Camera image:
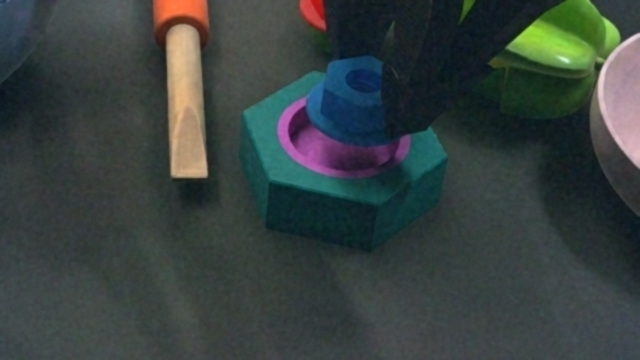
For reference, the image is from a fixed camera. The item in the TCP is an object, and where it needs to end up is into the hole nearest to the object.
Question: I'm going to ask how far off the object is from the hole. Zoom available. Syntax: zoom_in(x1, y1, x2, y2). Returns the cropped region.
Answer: zoom_in(270, 0, 500, 230)
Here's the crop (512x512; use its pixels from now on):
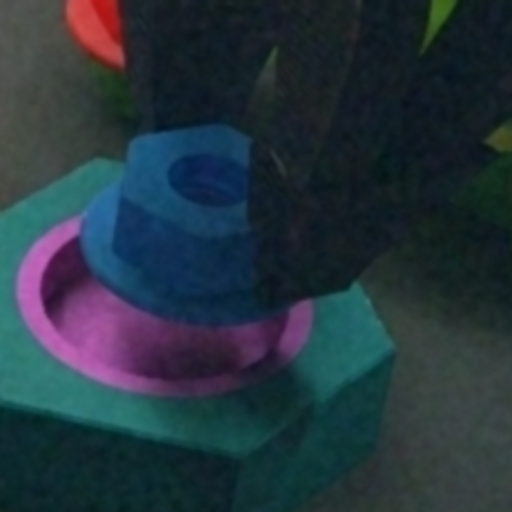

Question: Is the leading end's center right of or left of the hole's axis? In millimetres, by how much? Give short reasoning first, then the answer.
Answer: Leading end at (199, 251), hole at (165, 296)
Gap along the axis ≈ 7.1 mm
Pushed straight in, it lands at (193, 290)
Its miss has a component of 27.7 px right
Scale that way ≈ 6.96 px/mm
Offset = 27.7 / 6.96 = 4.0 mm
Answer: right, 4.0 mm

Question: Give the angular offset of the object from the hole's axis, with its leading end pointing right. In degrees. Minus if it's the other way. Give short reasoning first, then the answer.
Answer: Leading end at (199, 251)
10 mm back along its center line: (208, 196)
If it were straight, that would be at (207, 196)
The difference has a component of 1.0 px right
At about 7.15 px/mm, that's 1.0 / 7.15 = 0.1 mm
Its top leans asin(0.1 / 10) = 1° that way, so its leading end points left
Answer: -1

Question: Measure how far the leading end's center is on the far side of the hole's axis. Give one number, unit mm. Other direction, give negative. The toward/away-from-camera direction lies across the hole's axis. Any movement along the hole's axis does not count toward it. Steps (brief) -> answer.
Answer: Leading end at (199, 251), hole at (165, 296)
Gap along the axis ≈ 7.1 mm
Pushed straight in, it lands at (193, 290)
Its miss has a component of 10.2 px away from the camera
Scale that way ≈ 4.43 px/mm
Offset = 10.2 / 4.43 = 2.3 mm
Answer: 2.3
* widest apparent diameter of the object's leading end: 243 px
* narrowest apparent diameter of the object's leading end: 149 px
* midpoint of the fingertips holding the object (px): (219, 233)
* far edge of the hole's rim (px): (176, 220)
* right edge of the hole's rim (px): (289, 313)
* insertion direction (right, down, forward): [-0.09, 0.74, 0.67]
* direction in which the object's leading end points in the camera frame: [-0.11, 0.74, 0.66]
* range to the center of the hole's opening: 39.5 cm
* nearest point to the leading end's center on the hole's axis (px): (170, 258)
